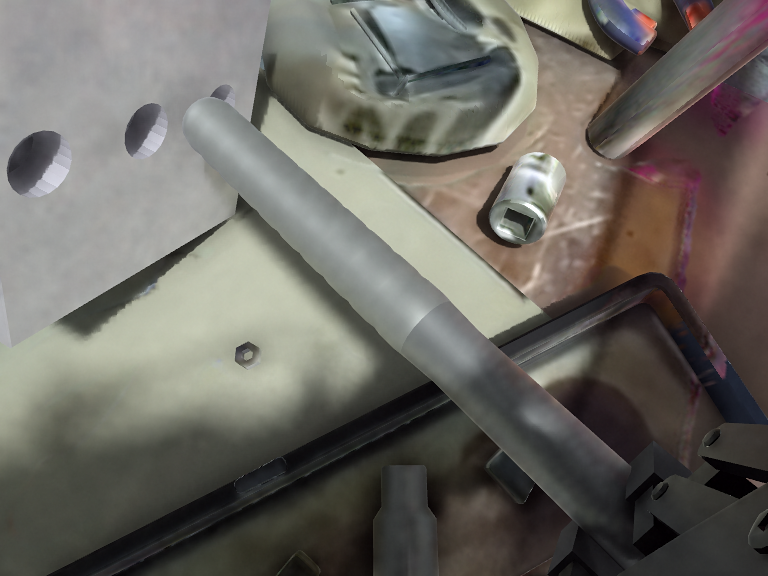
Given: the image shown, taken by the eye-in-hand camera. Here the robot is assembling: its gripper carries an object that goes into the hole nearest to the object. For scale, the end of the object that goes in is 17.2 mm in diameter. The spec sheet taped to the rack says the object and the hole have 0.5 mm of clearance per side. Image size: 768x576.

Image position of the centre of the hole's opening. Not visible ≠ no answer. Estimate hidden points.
(147, 131)
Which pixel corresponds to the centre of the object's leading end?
(204, 119)
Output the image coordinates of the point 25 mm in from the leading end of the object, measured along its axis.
(250, 163)
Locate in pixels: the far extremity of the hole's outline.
(164, 139)
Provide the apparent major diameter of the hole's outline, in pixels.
58
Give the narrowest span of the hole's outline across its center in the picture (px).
39
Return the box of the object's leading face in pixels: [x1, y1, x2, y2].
[179, 94, 226, 142]
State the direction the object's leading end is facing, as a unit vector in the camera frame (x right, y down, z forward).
[-0.67, -0.63, 0.39]
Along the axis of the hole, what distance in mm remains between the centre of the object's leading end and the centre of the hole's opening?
16 mm
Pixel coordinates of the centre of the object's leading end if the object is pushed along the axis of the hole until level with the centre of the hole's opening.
(162, 98)
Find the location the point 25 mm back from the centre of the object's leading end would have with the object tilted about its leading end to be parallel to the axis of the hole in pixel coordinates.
(273, 154)
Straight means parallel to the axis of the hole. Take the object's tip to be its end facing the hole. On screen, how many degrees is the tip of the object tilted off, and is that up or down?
13°, up
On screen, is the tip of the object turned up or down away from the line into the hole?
up
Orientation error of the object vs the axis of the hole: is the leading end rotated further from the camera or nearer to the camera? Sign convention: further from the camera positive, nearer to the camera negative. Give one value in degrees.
18
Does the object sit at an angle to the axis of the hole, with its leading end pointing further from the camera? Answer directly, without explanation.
Yes
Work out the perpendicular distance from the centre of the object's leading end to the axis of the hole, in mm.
11
